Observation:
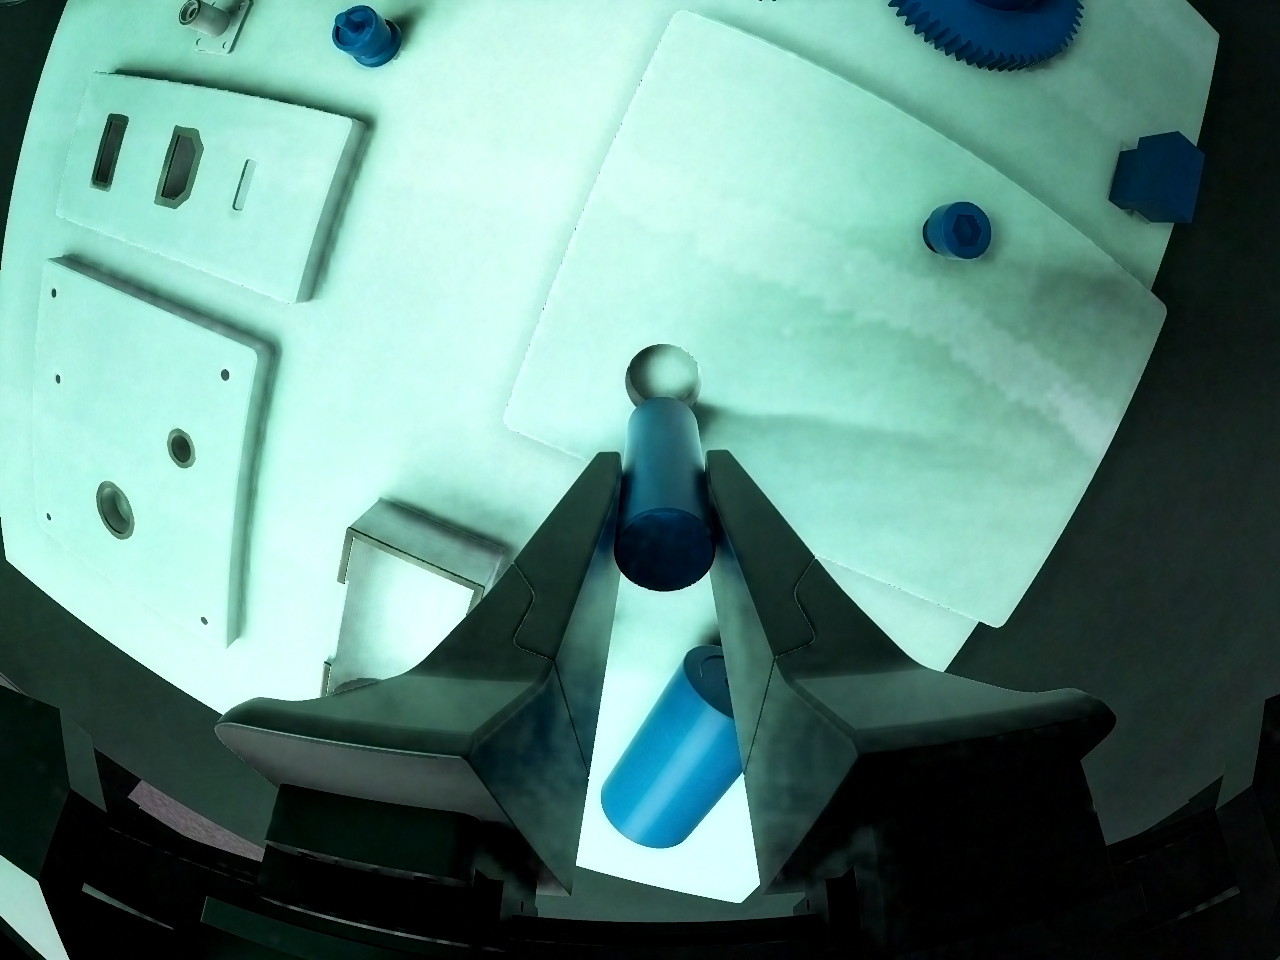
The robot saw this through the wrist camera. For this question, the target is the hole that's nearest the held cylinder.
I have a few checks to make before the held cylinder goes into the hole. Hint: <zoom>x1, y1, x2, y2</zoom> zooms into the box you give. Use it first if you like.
<zoom>470, 300, 770, 600</zoom>
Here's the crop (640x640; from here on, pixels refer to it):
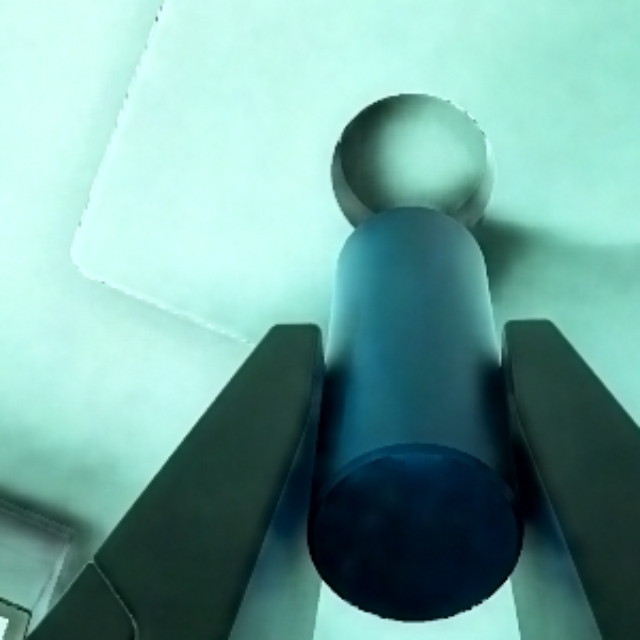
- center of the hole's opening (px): (412, 173)
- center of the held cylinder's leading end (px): (410, 275)
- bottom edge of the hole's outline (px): (412, 252)
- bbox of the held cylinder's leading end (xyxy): [336, 205, 485, 341]
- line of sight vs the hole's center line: 10°
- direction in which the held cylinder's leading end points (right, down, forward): [0.03, -0.46, 0.89]

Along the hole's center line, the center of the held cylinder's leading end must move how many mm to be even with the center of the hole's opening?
Unclear when looking along the axis: probably 0 to 12 mm. A look from the side would settle it.
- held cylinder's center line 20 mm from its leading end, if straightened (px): (409, 331)
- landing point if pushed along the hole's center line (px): (410, 271)

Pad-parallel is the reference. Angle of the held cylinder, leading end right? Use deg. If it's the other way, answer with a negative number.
0

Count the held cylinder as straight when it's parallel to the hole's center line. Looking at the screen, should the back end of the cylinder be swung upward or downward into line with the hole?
upward

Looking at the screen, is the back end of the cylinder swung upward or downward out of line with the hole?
downward

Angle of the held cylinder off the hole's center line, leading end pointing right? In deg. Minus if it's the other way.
-1

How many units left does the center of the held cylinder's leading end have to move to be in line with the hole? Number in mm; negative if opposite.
0

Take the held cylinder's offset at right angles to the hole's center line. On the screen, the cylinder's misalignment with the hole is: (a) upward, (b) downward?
(b) downward

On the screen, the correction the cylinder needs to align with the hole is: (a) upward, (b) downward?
(a) upward
